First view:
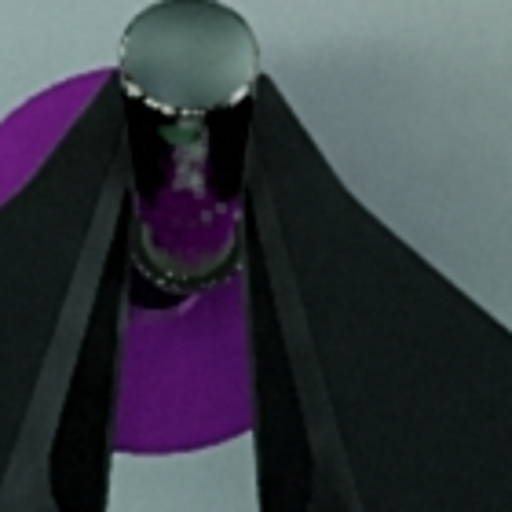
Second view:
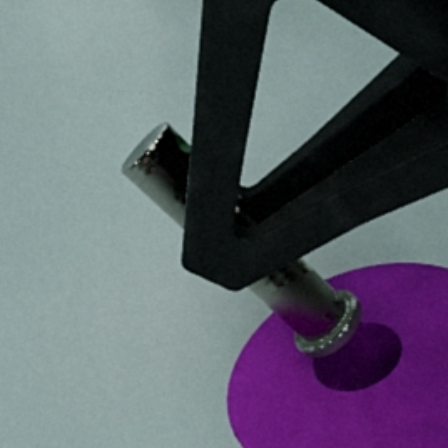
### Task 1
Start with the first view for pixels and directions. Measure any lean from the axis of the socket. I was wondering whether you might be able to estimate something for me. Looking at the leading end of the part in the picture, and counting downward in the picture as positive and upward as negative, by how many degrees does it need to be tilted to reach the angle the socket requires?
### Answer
-17°
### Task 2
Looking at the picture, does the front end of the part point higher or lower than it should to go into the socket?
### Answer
lower
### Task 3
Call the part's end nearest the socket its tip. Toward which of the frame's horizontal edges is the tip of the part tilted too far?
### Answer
Toward the bottom edge
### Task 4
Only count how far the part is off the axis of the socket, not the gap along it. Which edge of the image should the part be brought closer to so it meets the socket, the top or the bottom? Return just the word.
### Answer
bottom
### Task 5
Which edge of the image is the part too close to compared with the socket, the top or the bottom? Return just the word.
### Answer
top
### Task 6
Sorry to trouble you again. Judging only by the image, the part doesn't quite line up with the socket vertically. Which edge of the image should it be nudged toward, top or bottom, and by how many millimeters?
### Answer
Bottom, 4 mm
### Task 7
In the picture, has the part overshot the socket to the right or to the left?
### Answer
It has overshot to the right.
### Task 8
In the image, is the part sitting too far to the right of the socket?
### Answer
Yes
